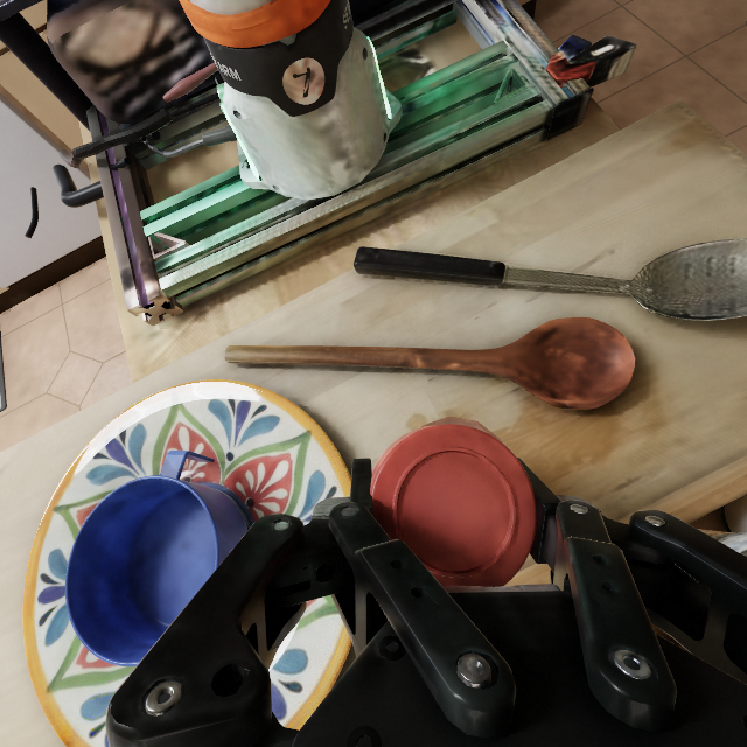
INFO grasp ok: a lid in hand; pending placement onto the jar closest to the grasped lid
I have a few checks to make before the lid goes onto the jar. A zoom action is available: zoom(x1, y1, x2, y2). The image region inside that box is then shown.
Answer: zoom(270, 360, 570, 660)
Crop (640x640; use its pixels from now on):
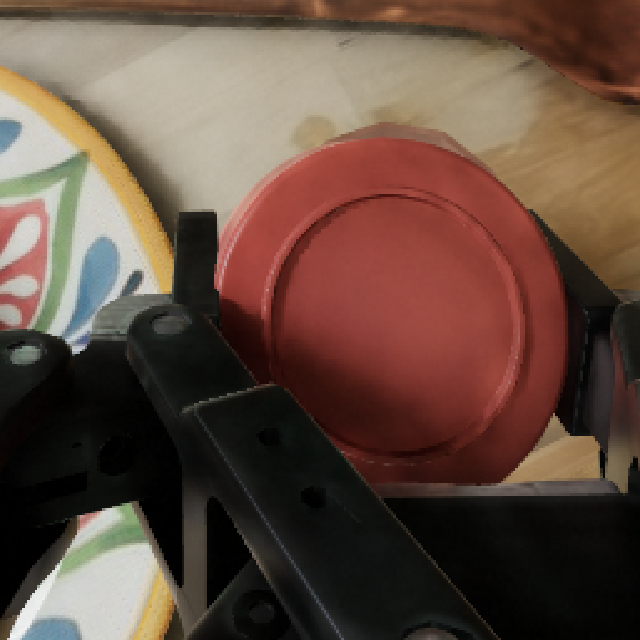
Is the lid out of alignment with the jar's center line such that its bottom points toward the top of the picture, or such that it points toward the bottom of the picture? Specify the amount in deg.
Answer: 7° up
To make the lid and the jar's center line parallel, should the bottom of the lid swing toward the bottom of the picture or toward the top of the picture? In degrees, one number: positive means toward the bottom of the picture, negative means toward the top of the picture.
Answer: 7
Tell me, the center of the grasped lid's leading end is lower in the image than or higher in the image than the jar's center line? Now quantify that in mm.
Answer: 13.5 mm lower
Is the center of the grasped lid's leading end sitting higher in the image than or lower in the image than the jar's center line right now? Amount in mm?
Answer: 13.5 mm lower
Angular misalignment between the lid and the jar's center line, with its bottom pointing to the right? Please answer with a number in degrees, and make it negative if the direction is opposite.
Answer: -13
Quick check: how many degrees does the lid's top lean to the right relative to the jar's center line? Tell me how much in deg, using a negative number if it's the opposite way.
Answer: 13
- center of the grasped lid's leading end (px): x=368, y=304
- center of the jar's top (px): x=394, y=239
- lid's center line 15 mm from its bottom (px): x=387, y=315
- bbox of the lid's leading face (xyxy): [206, 140, 530, 481]
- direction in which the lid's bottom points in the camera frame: [-0.03, 0.20, 0.98]
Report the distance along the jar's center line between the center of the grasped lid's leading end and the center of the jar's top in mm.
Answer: Hard to tell from nearly end-on: probably 16 to 36 mm. A look from the side would settle it.
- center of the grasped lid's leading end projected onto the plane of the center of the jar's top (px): x=374, y=307
